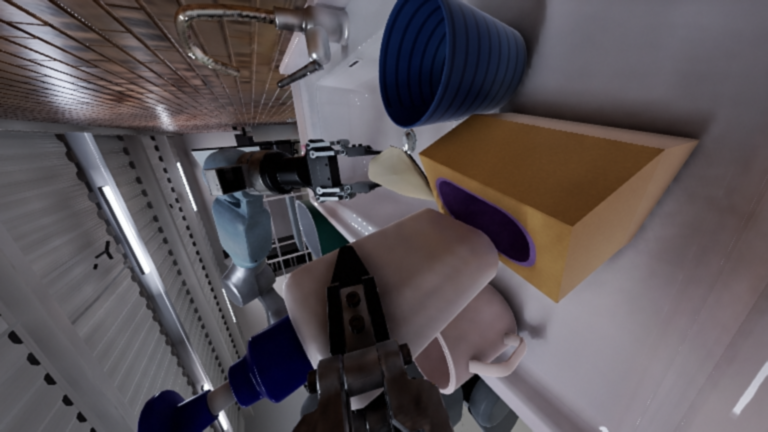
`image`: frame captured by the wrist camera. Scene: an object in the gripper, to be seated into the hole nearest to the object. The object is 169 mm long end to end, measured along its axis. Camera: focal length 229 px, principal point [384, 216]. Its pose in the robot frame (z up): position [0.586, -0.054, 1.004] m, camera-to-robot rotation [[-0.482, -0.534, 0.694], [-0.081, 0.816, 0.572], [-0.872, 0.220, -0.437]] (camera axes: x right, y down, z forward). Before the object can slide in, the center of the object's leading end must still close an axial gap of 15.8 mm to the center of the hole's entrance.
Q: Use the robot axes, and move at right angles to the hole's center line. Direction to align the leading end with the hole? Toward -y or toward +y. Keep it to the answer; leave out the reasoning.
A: -y

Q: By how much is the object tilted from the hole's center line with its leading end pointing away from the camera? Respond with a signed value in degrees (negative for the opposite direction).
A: 24.1

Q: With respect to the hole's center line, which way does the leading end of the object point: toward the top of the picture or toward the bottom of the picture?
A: down

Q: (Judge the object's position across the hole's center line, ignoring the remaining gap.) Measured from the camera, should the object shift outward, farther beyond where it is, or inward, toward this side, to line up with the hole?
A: Inward

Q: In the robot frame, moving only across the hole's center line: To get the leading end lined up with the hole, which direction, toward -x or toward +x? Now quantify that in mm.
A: 6 mm -x

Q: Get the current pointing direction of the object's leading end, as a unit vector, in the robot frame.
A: [0.15, -0.12, -0.98]

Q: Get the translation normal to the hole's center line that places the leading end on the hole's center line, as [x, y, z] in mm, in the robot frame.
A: [-6.1, -13.0, 7.4]

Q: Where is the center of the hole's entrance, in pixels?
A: [477, 218]

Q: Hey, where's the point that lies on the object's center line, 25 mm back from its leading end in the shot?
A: [431, 255]

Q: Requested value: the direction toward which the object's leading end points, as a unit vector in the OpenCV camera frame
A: [0.79, -0.39, 0.47]

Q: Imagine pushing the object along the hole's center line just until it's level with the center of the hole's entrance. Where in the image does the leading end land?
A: [472, 226]

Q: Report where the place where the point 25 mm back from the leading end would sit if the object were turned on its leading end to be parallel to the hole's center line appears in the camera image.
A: [428, 260]
